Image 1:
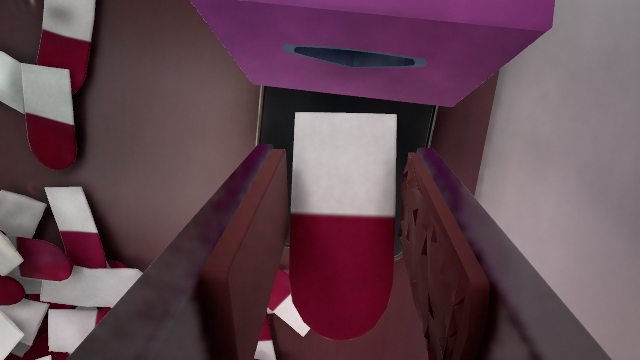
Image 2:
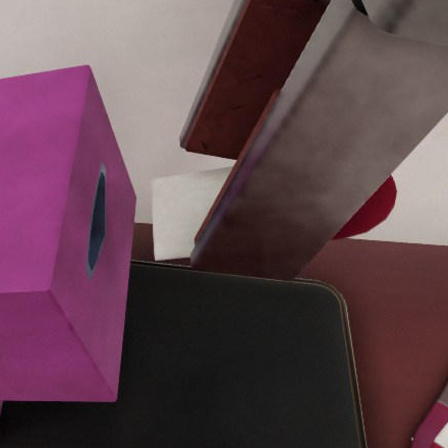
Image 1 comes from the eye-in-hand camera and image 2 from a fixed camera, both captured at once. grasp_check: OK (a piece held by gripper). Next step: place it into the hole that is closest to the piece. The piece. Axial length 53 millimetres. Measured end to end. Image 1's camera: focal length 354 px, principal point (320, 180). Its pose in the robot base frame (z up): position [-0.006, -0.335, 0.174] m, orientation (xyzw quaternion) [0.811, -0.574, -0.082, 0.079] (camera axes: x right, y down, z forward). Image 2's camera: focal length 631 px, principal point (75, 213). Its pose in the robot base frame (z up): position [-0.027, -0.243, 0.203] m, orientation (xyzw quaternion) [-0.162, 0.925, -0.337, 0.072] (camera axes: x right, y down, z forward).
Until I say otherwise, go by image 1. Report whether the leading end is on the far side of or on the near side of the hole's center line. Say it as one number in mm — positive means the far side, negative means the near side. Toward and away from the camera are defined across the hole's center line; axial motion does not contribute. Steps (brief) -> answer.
Image 1: leading end at (345, 114), hole at (353, 59)
Image 2: leading end at (153, 220), hole at (99, 222)
Let g be the gap along the axis, d the offset away from image 1's camera, and s the offset to the right in image 1
s ≈ -0.2 mm
In image 1 it looks 12.6 mm out along the axis: 0.93 g + 0.37 d = 12.6
In image 2 it looks 0.4 mm across the axis (down is positive): 0.63 d - 0.78 s = 0.4
Solving: g = 13.4 mm, d = 0.4 mm
Answer: 0.4
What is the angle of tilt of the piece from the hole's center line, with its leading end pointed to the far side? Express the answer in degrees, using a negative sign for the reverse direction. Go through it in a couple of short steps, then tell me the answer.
If it were straight, the piece would be seen about 77° from end-on
It's seen about 78° from end-on
Its rear end leans 78 - 77 = 1° to the far side, so its leading end points to the near side
Answer: -1
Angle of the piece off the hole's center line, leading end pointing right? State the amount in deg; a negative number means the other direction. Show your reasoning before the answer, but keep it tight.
Leading end at (345, 114)
50 mm back along its center line: (339, 324)
If it were straight, that would be at (318, 324)
The difference has a component of 21.1 px right
At about 4.26 px/mm, that's 21.1 / 4.26 = 5.0 mm
Its rear end leans asin(5.0 / 50) = 6° that way, so its leading end points left
Answer: -6
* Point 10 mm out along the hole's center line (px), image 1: (348, 100)
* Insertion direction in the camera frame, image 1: [0.13, -0.99, 0.04]
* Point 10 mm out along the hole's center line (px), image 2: (139, 219)
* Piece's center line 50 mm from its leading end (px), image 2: (378, 189)
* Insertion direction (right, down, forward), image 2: [-0.95, 0.08, 0.31]
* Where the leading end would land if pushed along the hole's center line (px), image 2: (99, 224)
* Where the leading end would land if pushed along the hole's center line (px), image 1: (352, 59)
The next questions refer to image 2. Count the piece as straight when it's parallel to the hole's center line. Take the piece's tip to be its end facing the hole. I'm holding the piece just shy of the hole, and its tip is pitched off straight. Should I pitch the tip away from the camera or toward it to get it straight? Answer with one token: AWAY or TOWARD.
AWAY
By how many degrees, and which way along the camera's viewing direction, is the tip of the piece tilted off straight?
5° toward the camera
